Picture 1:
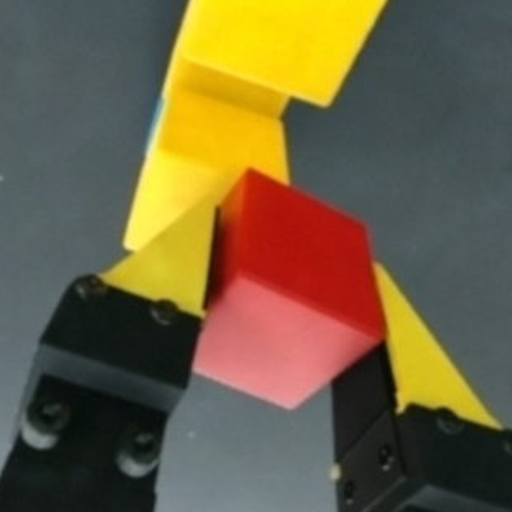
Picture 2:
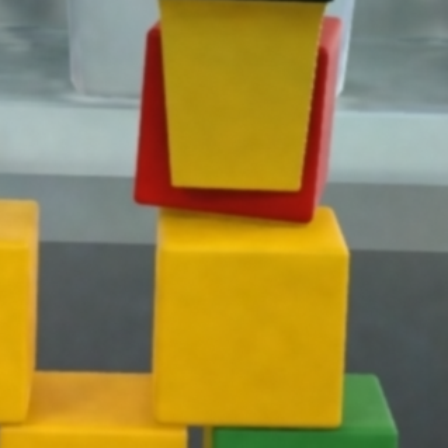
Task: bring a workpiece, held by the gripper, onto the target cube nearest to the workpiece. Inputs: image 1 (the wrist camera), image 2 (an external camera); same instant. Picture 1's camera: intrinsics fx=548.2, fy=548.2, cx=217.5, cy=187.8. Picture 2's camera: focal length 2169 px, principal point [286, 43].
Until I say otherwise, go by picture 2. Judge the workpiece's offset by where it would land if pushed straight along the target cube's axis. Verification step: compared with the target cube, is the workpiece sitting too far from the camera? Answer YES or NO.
YES
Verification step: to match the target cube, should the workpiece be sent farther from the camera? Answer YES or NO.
NO
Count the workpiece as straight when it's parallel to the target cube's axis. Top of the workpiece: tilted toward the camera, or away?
Toward
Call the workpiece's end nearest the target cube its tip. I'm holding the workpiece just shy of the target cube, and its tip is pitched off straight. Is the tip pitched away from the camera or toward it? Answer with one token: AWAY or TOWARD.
AWAY
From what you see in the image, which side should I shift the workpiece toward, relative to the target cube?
The right
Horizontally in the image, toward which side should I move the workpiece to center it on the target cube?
The right.
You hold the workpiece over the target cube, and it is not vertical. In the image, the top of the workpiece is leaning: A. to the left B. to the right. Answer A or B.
B
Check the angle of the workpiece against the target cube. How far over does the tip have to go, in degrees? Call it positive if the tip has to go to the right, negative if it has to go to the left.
+3°
